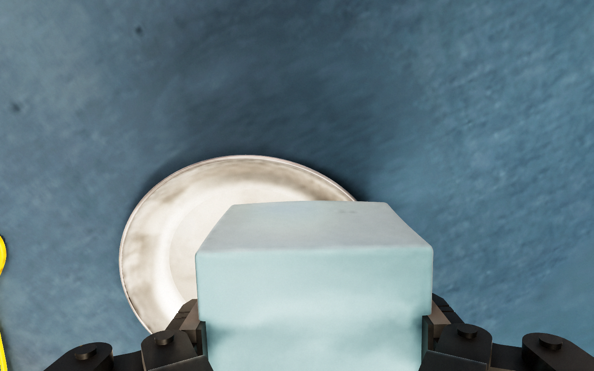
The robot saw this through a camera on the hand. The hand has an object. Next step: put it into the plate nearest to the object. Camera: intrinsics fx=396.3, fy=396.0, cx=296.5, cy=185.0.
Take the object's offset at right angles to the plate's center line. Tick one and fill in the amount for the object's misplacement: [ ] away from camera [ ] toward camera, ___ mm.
Toward camera, 18 mm
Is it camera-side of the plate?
Yes.
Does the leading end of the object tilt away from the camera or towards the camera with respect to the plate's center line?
away
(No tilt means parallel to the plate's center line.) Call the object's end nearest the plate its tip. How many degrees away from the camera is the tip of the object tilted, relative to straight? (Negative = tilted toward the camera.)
14.5°
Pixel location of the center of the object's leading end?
(312, 272)
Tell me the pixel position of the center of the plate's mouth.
(253, 282)
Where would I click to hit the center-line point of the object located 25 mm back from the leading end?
(314, 295)
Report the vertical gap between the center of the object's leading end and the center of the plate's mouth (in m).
0.012
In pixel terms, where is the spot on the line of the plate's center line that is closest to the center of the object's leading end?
(250, 297)
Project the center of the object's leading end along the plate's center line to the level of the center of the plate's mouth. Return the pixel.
(311, 258)
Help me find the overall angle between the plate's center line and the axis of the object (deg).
14.5
